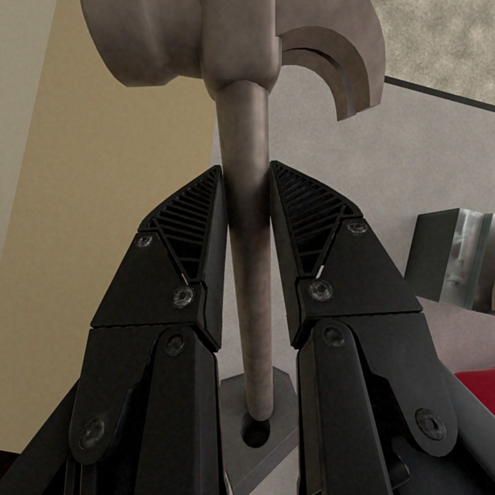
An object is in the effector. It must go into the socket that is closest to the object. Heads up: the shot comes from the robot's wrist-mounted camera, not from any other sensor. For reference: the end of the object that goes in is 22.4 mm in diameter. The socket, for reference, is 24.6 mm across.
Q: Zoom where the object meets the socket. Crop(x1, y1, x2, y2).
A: crop(190, 315, 370, 495)
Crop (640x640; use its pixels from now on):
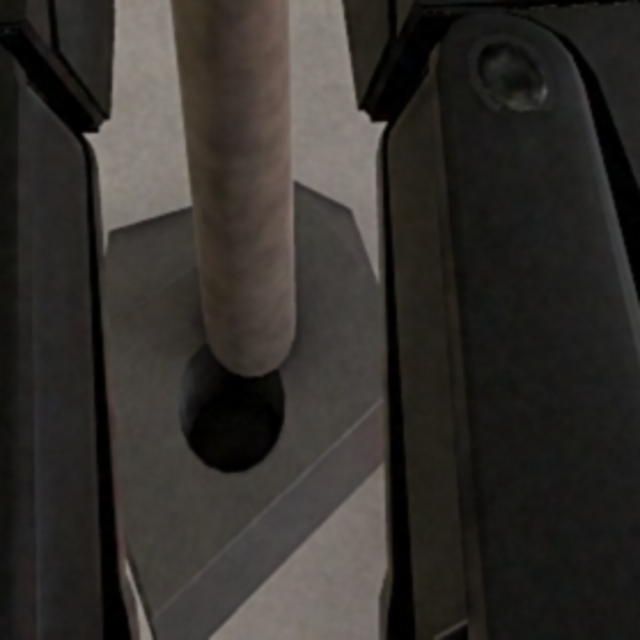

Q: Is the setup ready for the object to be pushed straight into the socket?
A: Not yet. Move the object 6.3 mm to the left and 14.3 mm nearer to the camera. Then guide it straight in.
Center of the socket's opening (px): [231, 398]
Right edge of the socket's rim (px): [284, 390]
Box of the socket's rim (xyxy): [177, 335, 285, 472]
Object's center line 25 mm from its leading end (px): [245, 256]

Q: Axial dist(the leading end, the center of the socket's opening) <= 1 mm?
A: Yes
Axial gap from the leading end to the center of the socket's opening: 0.7 mm
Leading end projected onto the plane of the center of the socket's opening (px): [249, 322]
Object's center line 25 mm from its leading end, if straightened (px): [243, 254]
